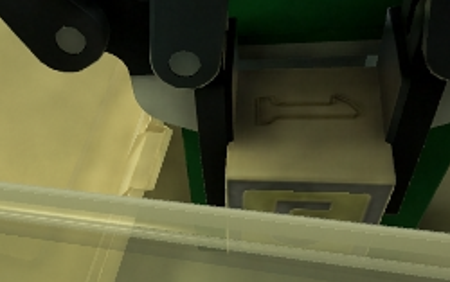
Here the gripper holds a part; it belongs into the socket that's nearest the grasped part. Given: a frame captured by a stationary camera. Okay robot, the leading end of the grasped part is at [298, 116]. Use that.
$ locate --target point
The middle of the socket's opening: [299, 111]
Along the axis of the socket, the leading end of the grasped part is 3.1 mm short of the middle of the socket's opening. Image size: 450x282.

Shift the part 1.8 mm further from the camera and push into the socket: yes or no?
Yes. It's already straight, so go ahead.
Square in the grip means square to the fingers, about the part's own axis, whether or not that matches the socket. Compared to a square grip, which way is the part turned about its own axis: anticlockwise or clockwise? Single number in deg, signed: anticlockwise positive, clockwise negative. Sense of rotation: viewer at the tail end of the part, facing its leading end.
-1
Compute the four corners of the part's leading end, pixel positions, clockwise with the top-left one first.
[233, 67], [382, 64], [355, 158], [234, 156]
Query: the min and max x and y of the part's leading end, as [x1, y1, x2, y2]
[233, 64, 382, 158]
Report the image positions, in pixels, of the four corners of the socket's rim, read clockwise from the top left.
[229, 60], [389, 54], [360, 155], [231, 154]
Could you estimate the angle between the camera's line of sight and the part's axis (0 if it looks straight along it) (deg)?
46
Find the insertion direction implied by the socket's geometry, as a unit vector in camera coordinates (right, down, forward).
[0.17, -0.84, 0.52]
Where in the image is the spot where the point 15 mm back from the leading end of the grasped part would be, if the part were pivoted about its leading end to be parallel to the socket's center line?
[299, 166]
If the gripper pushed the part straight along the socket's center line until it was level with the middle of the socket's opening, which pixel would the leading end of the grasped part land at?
[298, 106]
